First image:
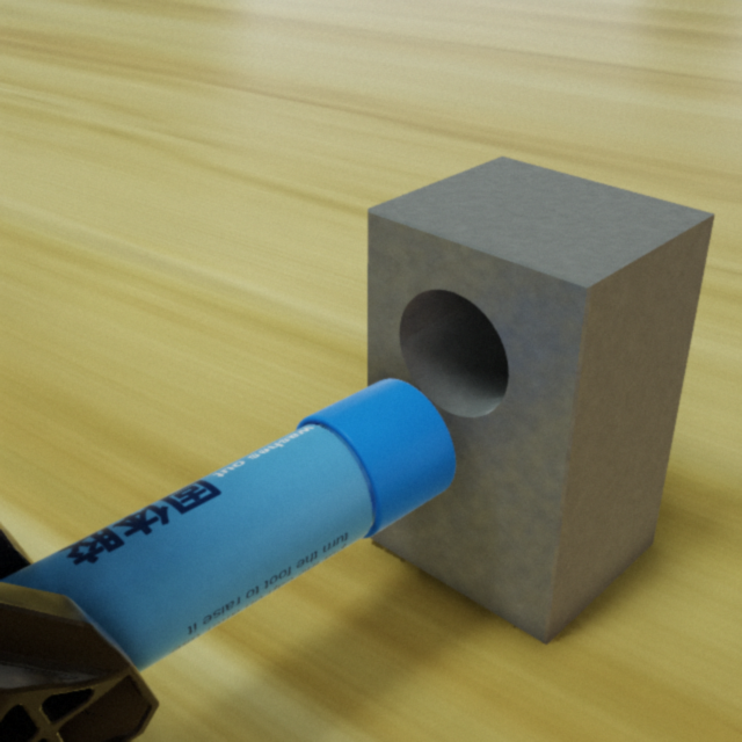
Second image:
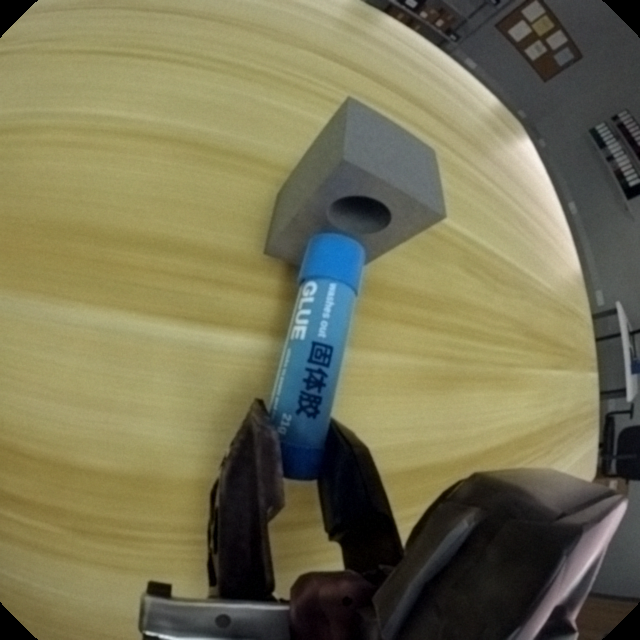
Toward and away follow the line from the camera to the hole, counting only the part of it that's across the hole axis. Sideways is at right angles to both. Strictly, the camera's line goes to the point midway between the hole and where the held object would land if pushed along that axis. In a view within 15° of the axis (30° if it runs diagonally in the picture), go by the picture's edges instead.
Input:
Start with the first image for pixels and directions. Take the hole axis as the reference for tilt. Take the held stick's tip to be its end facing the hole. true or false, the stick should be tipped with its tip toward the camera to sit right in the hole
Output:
false
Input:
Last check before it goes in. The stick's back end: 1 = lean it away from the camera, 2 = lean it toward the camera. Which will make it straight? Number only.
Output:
2
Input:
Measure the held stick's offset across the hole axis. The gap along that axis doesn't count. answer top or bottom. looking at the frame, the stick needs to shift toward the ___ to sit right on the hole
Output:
top
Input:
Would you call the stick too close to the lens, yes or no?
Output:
No
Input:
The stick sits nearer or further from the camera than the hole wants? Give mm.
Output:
Further, 12 mm.
